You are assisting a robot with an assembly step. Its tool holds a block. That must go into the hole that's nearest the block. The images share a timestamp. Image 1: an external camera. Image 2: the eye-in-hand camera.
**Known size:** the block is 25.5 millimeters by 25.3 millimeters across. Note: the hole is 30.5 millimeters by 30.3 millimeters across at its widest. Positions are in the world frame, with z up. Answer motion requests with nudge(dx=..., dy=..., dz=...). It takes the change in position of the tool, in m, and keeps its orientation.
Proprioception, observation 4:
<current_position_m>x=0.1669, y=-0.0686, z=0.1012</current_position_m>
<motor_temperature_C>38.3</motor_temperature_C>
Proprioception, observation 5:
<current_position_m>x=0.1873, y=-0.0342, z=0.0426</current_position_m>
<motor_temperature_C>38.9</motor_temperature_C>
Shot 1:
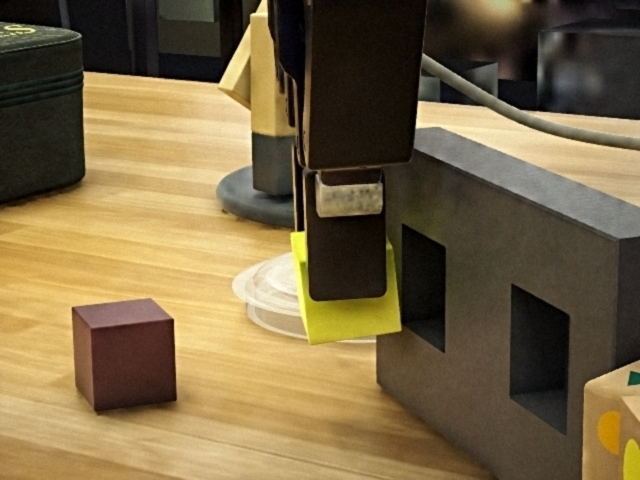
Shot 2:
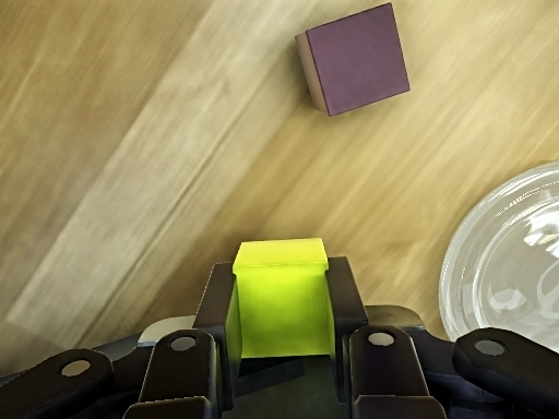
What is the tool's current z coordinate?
0.0426

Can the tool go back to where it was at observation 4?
nudge(dx=-0.0204, dy=-0.0344, dz=0.0586)
